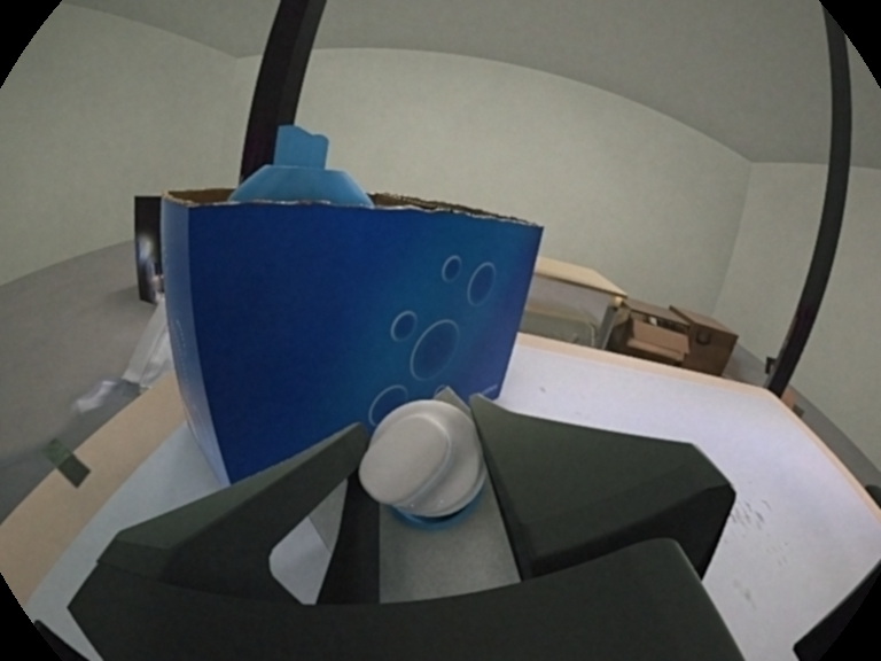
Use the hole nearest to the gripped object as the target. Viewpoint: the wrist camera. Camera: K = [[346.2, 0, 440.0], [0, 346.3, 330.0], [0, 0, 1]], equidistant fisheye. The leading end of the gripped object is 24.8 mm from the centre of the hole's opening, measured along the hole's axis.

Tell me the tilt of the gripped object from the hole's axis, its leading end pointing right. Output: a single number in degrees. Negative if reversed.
0
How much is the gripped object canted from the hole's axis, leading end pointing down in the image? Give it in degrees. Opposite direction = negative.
-2
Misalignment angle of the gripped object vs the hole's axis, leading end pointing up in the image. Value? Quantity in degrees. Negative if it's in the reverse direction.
2
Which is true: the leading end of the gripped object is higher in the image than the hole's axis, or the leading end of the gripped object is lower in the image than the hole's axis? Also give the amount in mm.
higher, 0.6 mm
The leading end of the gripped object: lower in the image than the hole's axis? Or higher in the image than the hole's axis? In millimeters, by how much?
higher, 0.6 mm
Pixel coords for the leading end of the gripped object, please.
(433, 463)
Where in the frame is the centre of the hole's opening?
(430, 477)
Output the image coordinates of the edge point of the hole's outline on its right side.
(477, 475)
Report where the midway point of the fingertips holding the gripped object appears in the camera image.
(421, 427)
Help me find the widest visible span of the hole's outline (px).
92 px
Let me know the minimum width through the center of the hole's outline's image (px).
88 px
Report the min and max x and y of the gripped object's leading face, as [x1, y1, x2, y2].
[382, 413, 486, 516]
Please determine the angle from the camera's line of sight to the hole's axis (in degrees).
16 degrees
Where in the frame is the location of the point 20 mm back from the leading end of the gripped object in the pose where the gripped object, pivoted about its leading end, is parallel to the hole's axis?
(416, 448)
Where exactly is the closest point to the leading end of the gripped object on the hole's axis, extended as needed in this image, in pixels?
(412, 465)
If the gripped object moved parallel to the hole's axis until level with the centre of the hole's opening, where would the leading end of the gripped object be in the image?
(447, 475)
